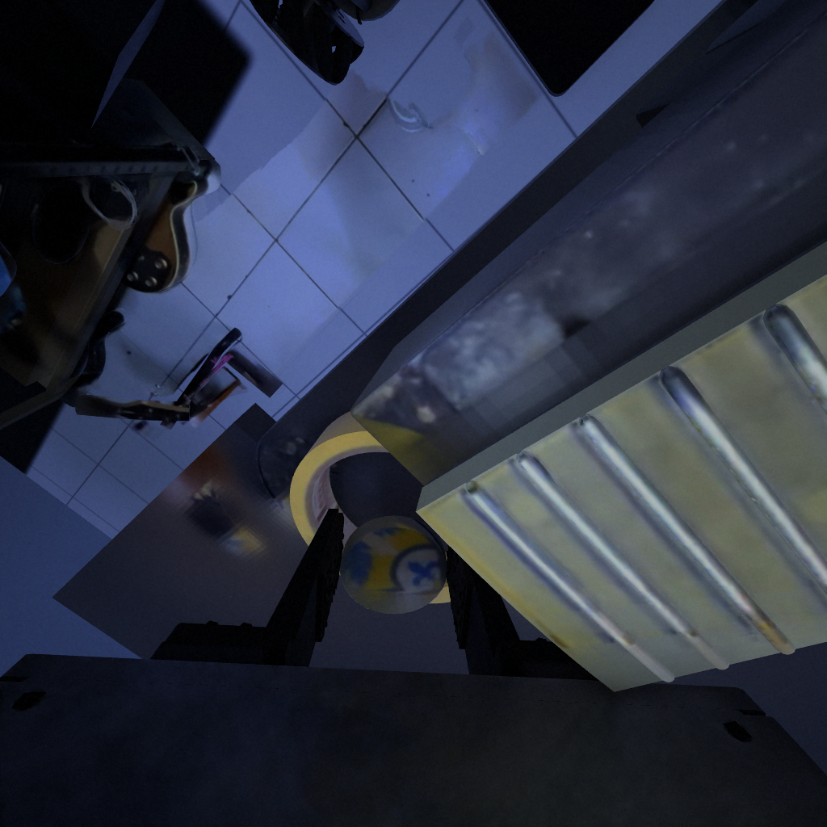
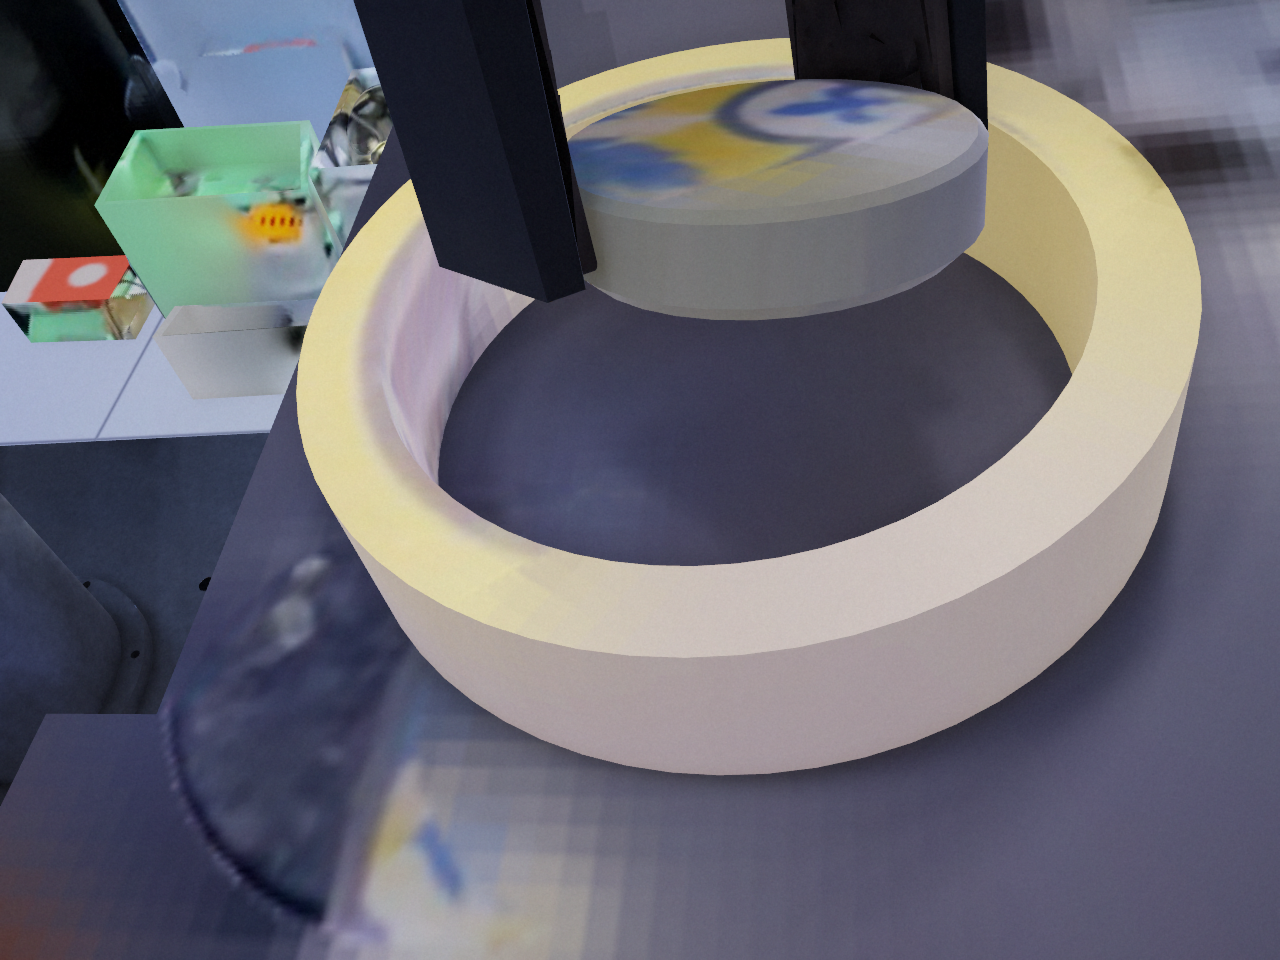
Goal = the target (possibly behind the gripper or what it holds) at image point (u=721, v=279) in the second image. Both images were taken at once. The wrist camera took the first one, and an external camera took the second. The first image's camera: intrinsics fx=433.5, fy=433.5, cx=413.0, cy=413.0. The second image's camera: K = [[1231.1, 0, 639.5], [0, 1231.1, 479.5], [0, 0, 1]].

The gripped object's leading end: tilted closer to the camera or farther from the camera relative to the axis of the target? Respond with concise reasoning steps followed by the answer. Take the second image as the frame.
If it were straight, the gripped object would be seen about 51° from end-on
It's seen about 69° from end-on
Its rear end leans 69 - 51 = 18° farther from the camera, so its leading end points closer to the camera
Answer: closer

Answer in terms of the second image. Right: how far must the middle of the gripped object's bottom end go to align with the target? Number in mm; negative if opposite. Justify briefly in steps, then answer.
Leading end at (768, 239), target at (721, 279)
Gap along the axis ≈ 9.0 mm
Pushed straight in, it lands at (777, 302)
Its miss has a component of 51.5 px right
Scale that way ≈ 8.92 px/mm
Offset = 51.5 / 8.92 = 5.8 mm
Answer: -5.8

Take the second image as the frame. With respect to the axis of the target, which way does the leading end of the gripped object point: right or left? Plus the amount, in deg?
left, 5 degrees

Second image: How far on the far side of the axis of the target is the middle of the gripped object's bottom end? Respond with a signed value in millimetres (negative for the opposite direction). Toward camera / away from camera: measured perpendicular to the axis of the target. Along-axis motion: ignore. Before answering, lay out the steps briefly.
The second image: leading end at (768, 239), target at (721, 279)
The first image: leading end at (394, 556), target at (396, 527)
Let g be the gap along the axis, d the offset away from the second image's camera, and s the offset to the right in the second image
s ≈ 5.8 mm
In the second image it looks 3.2 mm out along the axis: 0.77 g + 0.64 d - 0.02 s = 3.2
In the first image it looks 11.6 mm out along the axis: 0.74 g - 0.62 d + 0.25 s = 11.6
Solving: g = 9.0 mm, d = -5.6 mm
Answer: -5.6
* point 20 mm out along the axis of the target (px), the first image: (383, 563)
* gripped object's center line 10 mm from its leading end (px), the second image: (764, 145)
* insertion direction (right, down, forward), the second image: [0.18, 0.64, 0.74]
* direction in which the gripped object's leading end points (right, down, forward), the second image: [0.10, 0.84, 0.53]
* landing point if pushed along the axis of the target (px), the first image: (399, 540)
